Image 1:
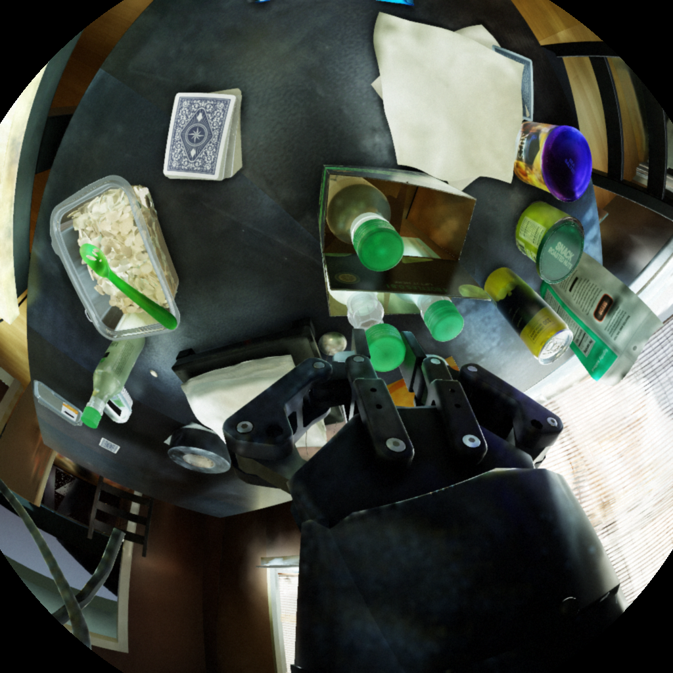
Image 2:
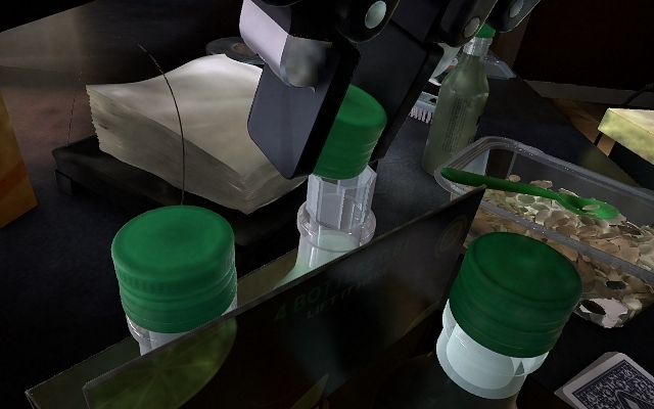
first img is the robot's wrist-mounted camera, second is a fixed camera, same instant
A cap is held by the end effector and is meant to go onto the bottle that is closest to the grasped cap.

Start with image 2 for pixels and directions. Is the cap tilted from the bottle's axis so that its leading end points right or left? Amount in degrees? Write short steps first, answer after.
Leading end at [322, 154]
10 mm back along its center line: [334, 125]
If it were straight, that would be at [325, 121]
The difference has a component of 9.2 px right
At about 3.67 px/mm, that's 9.2 / 3.67 = 2.5 mm
Its back end leans asin(2.5 / 10) = 14° that way, so its leading end points left
=> left, 14°
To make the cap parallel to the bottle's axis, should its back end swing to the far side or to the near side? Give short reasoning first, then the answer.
Leading end at [322, 154]
10 mm back along its center line: [334, 125]
If it were straight, that would be at [325, 121]
The difference has a component of 1.4 px to the near side
At about 1.48 px/mm, that's 1.4 / 1.48 = 0.9 mm
Its back end leans asin(0.9 / 10) = 5° that way, so its leading end points to the far side
=> far side
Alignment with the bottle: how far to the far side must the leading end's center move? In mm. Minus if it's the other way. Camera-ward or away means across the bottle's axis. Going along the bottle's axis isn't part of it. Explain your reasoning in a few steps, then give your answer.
Image 2: leading end at [322, 154], bottle at [342, 171]
Image 1: leading end at [380, 340], bottle at [370, 330]
Let g be the gap along the axis, d the offset away from image 2's camera, and s the offset to the right in image 2
s ≈ -6.5 mm
In image 2 it looks 4.2 mm out along the axis: 0.87 g + 0.49 d + 0.01 s = 4.2
In image 1 it looks 4.2 mm across the axis (right is positive): -0.92 d - 0.38 s = 4.2
Solving: g = 6.0 mm, d = -1.9 mm
=> 1.9
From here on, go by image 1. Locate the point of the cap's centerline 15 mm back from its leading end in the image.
[384, 352]
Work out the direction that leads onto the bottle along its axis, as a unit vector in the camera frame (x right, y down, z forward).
[-0.10, -0.65, 0.75]
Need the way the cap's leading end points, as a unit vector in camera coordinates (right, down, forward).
[-0.01, -0.44, 0.90]
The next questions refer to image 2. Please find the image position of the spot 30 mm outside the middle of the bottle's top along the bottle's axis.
[356, 70]
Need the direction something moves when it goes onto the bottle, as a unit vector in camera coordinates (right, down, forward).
[-0.10, 0.82, 0.56]
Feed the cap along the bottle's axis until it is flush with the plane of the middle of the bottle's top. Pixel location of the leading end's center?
[320, 172]
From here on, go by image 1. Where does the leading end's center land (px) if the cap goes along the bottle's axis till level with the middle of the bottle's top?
[378, 334]
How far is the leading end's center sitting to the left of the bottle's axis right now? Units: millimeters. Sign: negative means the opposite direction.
-4.1
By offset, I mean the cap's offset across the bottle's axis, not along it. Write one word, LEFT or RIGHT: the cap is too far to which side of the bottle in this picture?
RIGHT
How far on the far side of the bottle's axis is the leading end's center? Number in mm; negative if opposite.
5.4
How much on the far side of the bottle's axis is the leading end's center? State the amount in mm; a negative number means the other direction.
5.4
